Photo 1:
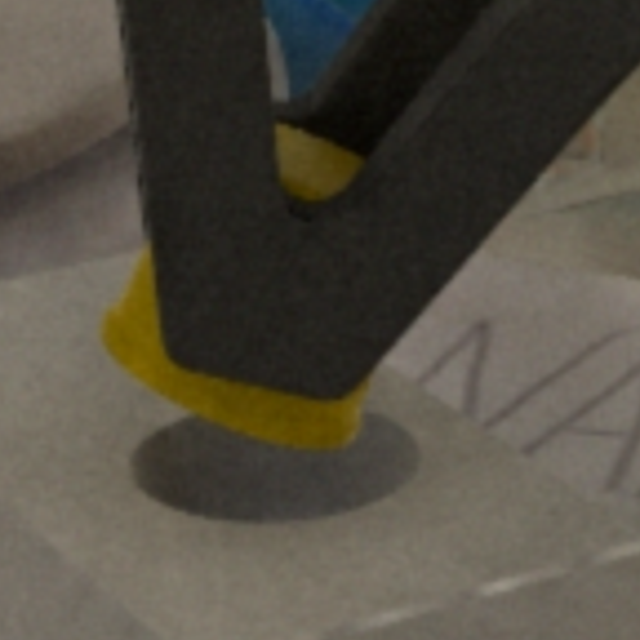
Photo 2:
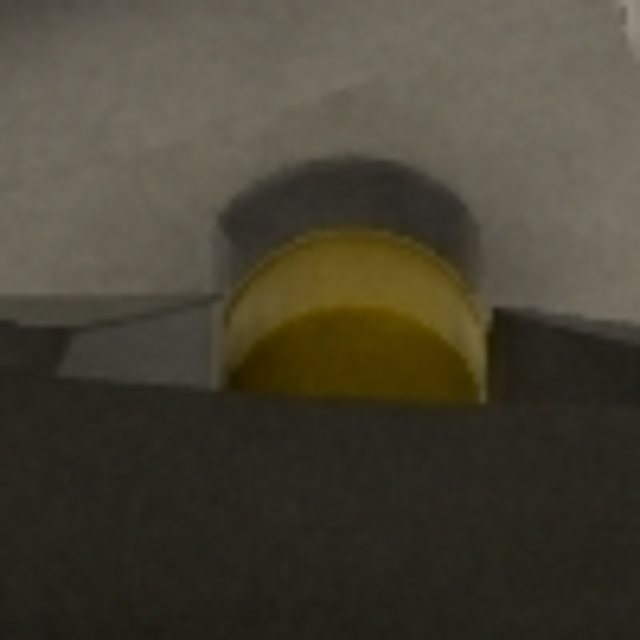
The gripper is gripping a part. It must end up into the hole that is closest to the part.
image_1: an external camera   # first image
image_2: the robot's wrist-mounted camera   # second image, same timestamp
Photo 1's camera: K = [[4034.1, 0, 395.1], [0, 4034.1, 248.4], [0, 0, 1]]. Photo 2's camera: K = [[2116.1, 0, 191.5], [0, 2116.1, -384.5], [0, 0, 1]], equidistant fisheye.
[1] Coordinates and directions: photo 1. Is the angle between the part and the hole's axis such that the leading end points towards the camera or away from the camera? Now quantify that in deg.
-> 5 deg towards
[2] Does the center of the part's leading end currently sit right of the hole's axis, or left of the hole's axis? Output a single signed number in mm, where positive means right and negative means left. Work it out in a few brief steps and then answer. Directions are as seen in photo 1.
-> Leading end at (227, 382), hole at (275, 459)
Gap along the axis ≈ 7.2 mm
Pushed straight in, it lands at (231, 466)
Its miss has a component of 44.3 px left
Scale that way ≈ 12.61 px/mm
Offset = 44.3 / 12.61 = 3.5 mm
So: -3.5
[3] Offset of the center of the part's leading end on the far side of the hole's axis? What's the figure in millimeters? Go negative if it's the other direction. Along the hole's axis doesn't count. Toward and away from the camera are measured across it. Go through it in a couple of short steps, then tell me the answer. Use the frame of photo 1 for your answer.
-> Photo 1: leading end at (227, 382), hole at (275, 459)
Photo 2: leading end at (351, 357), hole at (344, 267)
Let g be the gap along the axis, d the offset away from photo 1's camera, and s the offset to the right in photo 1
s ≈ -3.5 mm
In photo 1 it looks 6.2 mm out along the axis: 0.91 g + 0.42 d = 6.2
In photo 2 it looks 0.3 mm across the axis (right is positive): -0.99 d + 0.15 s = 0.3
Solving: g = 7.2 mm, d = -0.8 mm
So: -0.8
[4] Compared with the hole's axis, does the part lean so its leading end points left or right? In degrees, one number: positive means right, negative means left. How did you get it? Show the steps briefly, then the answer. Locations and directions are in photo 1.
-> Leading end at (227, 382)
10 mm back along its center line: (276, 270)
If it were straight, that would be at (221, 264)
The difference has a component of 54.7 px right
At about 12.86 px/mm, that's 54.7 / 12.86 = 4.3 mm
Its tail end leans asin(4.3 / 10) = 25° that way, so its leading end points left
So: -25
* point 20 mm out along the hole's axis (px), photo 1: (265, 225)
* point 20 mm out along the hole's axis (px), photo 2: (350, 436)
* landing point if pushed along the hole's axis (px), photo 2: (349, 299)
